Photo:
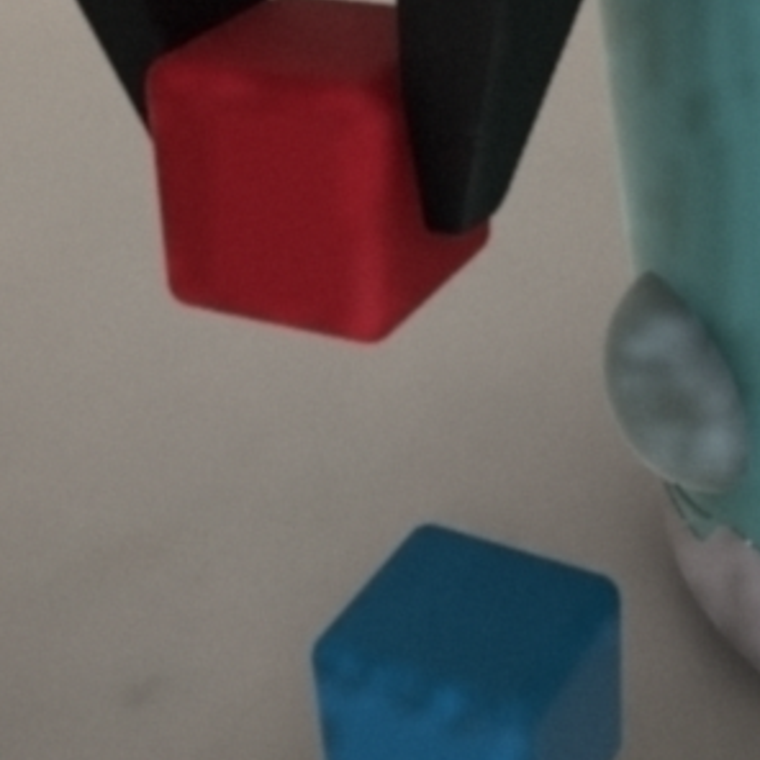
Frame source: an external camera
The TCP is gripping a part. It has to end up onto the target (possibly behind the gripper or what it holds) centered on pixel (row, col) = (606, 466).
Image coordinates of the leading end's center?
(333,279)
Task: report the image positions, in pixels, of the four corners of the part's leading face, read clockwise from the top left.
(163,310), (294,212), (496,249), (380,357)
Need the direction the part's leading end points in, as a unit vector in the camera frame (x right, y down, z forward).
[0.05, 0.90, 0.43]
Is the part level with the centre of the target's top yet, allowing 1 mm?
No
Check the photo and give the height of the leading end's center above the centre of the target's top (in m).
0.0371 m
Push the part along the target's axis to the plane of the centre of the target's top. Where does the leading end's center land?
(363,566)
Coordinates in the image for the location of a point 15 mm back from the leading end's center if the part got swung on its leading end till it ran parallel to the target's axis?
(319,146)
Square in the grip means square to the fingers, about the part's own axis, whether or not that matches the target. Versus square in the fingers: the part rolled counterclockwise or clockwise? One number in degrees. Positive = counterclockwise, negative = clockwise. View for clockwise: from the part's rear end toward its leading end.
0
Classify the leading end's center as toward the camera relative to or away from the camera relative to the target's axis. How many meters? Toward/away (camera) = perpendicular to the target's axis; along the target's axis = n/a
Away, 0.0083 m
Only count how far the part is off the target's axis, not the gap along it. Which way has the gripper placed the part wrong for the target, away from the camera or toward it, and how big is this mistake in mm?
Away from the camera, 8.3 mm.
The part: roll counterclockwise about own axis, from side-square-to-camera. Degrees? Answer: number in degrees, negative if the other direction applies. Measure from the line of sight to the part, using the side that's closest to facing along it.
-31
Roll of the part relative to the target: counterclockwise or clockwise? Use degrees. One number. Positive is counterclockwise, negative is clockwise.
3
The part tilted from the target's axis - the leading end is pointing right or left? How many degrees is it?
Left, 2°
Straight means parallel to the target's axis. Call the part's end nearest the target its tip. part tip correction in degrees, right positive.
2
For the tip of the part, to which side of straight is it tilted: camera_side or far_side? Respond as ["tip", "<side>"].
["tip", "camera_side"]
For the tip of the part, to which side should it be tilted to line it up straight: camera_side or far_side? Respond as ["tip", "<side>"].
["tip", "far_side"]
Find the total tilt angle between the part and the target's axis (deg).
4°
